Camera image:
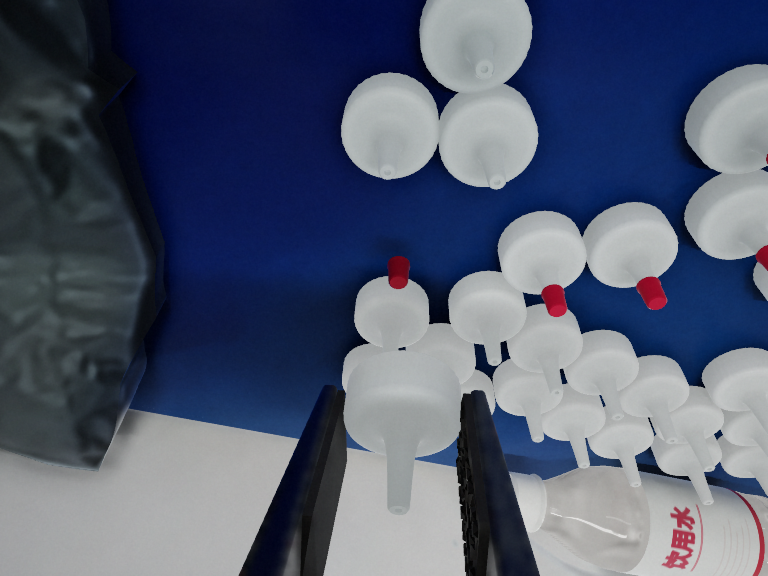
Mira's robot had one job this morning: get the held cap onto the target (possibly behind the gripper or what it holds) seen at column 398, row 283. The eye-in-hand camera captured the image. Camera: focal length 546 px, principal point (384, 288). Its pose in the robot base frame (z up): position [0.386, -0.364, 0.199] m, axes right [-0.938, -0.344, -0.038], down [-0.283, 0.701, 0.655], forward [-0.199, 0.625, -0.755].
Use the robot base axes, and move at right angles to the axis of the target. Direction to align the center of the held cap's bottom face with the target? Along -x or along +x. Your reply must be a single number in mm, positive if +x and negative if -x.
3.9
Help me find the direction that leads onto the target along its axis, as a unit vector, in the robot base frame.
[0.00, 0.00, -1.00]
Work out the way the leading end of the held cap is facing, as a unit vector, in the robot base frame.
[-0.03, 0.00, -1.00]
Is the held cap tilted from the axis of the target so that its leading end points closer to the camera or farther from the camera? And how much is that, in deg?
0°
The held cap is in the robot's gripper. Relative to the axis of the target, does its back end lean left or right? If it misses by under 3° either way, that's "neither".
neither
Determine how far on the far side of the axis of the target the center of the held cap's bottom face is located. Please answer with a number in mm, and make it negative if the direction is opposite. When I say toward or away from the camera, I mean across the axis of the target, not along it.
4.6
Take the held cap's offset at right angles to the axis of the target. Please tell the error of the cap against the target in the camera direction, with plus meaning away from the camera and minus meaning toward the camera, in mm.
+4.6 mm
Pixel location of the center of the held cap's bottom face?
(403, 388)
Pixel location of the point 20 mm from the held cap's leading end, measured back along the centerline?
(401, 447)
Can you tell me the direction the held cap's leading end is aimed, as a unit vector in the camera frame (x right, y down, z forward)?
[0.06, -0.65, 0.76]
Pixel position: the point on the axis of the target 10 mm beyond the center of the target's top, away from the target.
(397, 302)
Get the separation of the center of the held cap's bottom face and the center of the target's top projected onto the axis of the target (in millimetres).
42.3
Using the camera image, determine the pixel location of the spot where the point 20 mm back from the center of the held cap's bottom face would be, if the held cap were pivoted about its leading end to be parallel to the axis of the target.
(403, 448)
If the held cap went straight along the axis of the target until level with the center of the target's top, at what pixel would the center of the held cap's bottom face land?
(405, 293)
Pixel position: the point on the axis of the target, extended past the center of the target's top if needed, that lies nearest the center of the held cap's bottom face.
(395, 378)
